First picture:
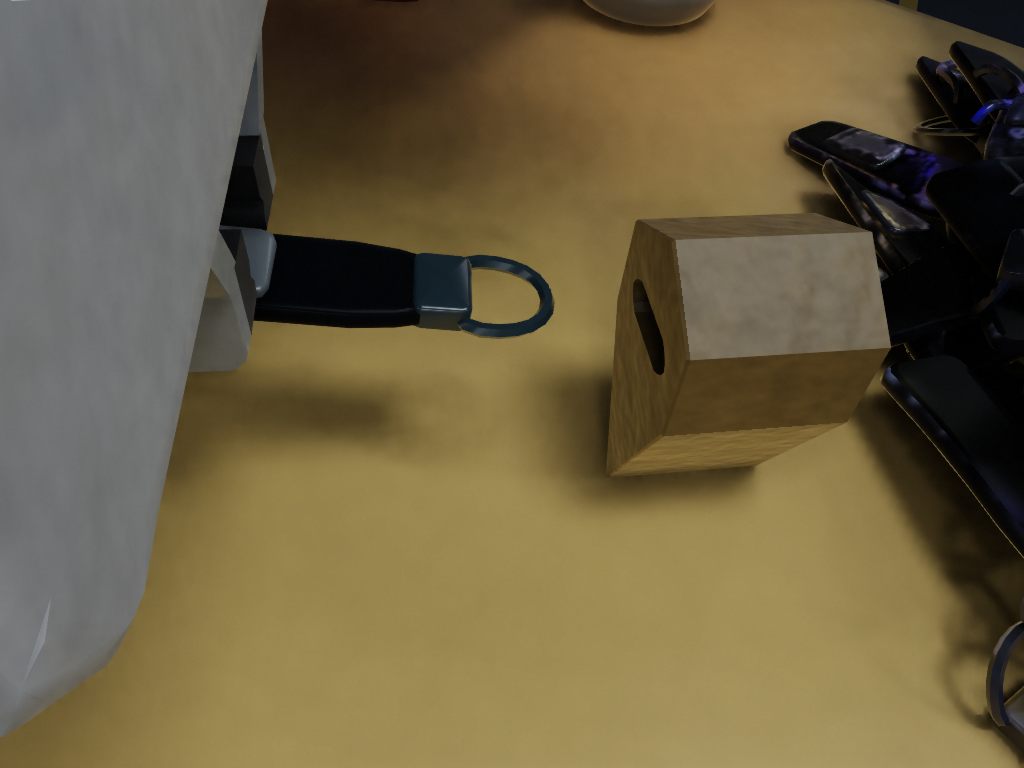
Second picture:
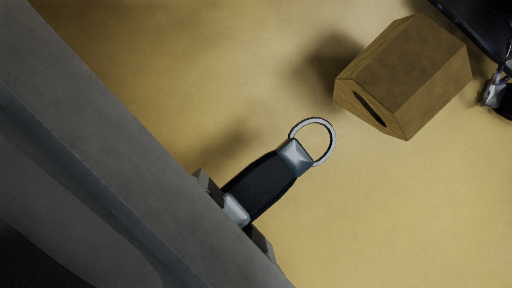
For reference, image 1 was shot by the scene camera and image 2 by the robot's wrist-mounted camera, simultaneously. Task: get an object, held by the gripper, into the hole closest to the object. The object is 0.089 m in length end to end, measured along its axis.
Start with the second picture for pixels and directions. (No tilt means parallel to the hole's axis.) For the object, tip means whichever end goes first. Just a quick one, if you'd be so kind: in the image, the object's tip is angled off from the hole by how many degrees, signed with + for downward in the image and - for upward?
+4.2°
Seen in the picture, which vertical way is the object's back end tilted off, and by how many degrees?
Up, 4.2°
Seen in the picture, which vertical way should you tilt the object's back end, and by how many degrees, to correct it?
Down, 4.2°
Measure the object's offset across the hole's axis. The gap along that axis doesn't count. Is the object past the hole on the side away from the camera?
No
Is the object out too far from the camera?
No
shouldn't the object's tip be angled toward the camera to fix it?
yes
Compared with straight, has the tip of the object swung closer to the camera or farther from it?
farther
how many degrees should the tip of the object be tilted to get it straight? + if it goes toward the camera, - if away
+6.5°
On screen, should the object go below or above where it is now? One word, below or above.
below
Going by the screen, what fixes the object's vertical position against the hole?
Bring it lower
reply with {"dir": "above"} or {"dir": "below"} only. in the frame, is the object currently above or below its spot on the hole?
{"dir": "above"}
